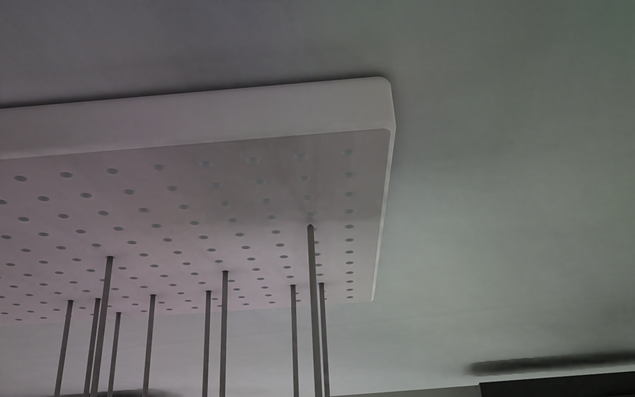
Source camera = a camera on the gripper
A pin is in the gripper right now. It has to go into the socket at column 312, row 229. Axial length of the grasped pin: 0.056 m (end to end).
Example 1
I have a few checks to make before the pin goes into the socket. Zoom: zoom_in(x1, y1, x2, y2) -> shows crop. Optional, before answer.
zoom_in(240, 200, 390, 350)
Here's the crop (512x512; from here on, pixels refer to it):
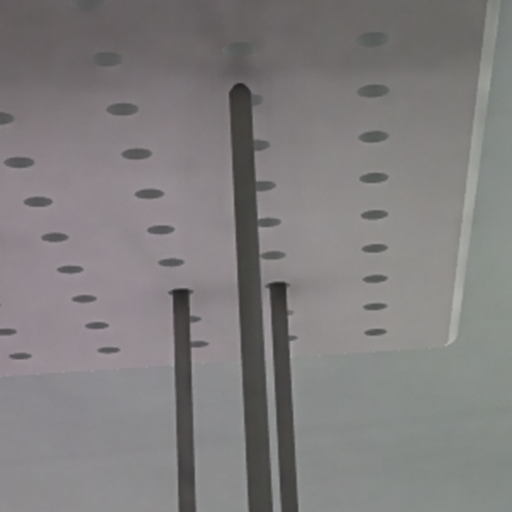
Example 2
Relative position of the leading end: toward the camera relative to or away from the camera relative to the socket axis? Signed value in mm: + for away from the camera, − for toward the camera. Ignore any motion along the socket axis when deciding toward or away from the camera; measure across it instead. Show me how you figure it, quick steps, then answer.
Leading end at [239, 85], socket at [247, 100]
Gap along the axis ≈ 0.9 mm
Pushed straight in, it lands at [239, 74]
Its miss has a component of 25.7 px toward the camera
Scale that way ≈ 5.09 px/mm
Offset = 25.7 / 5.09 = 5.0 mm
So: -5.0
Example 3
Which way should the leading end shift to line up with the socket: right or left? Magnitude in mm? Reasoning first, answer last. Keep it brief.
Leading end at [239, 85], socket at [247, 100]
Gap along the axis ≈ 0.9 mm
Pushed straight in, it lands at [239, 74]
Its miss has a component of 6.9 px left
Scale that way ≈ 12.92 px/mm
Offset = 6.9 / 12.92 = 0.5 mm
So: 0.5 mm right
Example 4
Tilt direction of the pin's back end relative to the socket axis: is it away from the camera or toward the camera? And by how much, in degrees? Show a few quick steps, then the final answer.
Leading end at [239, 85]
30 mm back along its center line: [259, 481]
If it were straight, that would be at [258, 483]
The difference has a component of 1.6 px toward the camera
At about 3.03 px/mm, that's 1.6 / 3.03 = 0.5 mm
Its back end leans asin(0.5 / 30) = 1° that way, so its leading end points away from the camera
So: 1° toward
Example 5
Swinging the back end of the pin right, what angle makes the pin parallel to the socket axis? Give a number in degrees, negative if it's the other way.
0
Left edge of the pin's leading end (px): [228, 85]
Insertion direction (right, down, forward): [-0.05, -0.90, 0.44]
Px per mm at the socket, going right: 12.7
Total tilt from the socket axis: 1°
